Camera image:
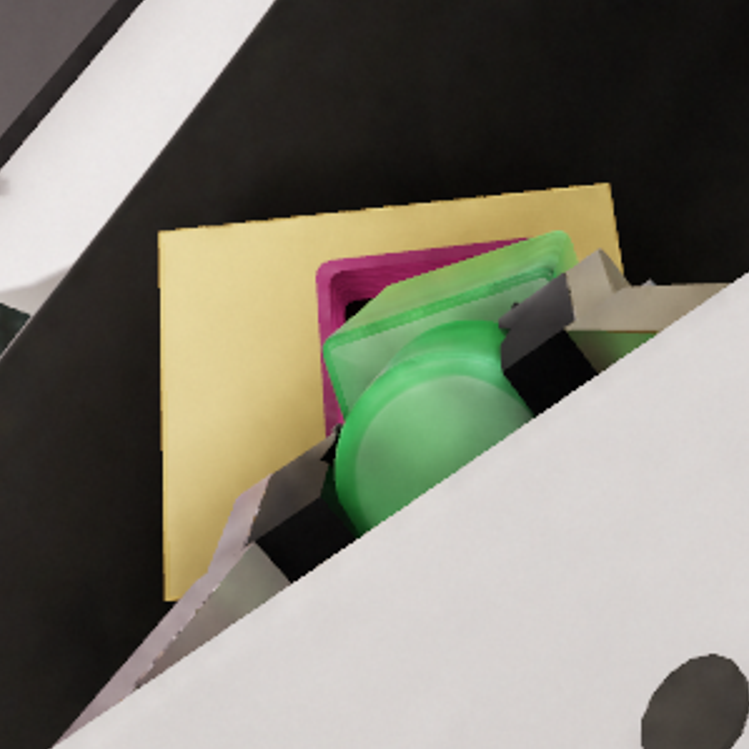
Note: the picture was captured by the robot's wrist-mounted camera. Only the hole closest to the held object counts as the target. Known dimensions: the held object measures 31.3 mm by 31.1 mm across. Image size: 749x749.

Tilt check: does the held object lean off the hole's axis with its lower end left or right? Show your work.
Lower end at (505, 351)
50 mm back along its center line: (455, 461)
If it were straight, that would be at (533, 305)
The difference has a component of 71.6 px left
At about 9.0 px/mm, that's 71.6 / 9.0 = 8.0 mm
Its back end leans asin(8.0 / 50) = 9° that way, so its lower end points right
Final answer: Right
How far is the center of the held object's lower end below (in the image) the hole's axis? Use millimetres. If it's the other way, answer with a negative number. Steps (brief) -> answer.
Lower end at (505, 351), hole at (442, 365)
Gap along the axis ≈ 9.0 mm
Pushed straight in, it lands at (501, 356)
Its miss has a component of 9.3 px up in the image
Scale that way ≈ 6.28 px/mm
Offset = 9.3 / 6.28 = 1.5 mm
Final answer: -1.5
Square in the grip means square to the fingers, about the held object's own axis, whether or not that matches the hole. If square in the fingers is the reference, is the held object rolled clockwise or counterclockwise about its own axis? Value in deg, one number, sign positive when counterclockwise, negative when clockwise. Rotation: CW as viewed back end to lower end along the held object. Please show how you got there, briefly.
Across its lower end, its midline runs from (411, 381) to (598, 320)
Square in the fingers, that would run from (423, 406) to (586, 295)
So it's rolled about 16° clockwise
Final answer: -16
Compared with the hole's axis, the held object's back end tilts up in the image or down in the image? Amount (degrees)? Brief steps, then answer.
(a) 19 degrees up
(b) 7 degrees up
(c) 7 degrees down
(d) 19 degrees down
Lower end at (505, 351)
50 mm back along its center line: (455, 461)
If it were straight, that would be at (533, 305)
The difference has a component of 154.1 px down in the image
At about 9.3 px/mm, that's 154.1 / 9.3 = 16.6 mm
Its back end leans asin(16.6 / 50) = 19° that way, so its lower end points up in the image
Final answer: d
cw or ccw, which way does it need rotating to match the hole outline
cw
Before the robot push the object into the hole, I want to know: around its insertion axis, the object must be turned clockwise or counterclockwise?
Clockwise
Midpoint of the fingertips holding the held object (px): (462, 413)
